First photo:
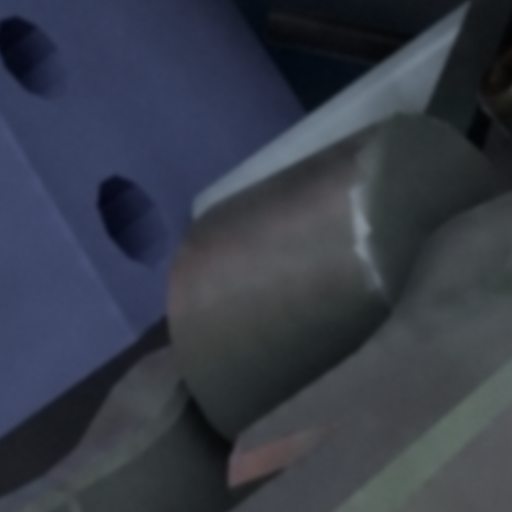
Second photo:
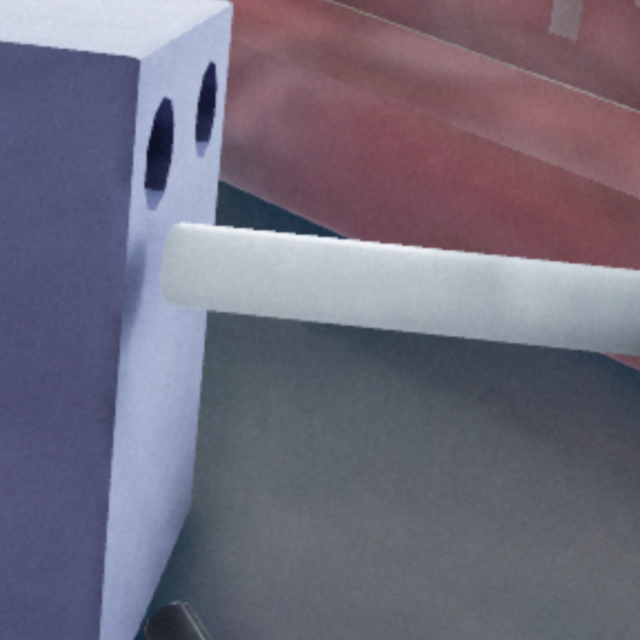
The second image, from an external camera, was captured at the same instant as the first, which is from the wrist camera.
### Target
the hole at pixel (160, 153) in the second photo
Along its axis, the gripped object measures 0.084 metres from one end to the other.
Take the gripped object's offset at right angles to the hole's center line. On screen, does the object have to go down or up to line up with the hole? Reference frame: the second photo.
Up

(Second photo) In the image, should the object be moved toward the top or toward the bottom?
Top

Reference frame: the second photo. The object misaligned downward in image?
Yes

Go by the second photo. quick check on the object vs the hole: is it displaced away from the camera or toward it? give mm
toward the camera, 2 mm

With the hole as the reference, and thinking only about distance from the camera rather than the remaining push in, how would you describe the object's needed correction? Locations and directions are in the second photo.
Further from the camera
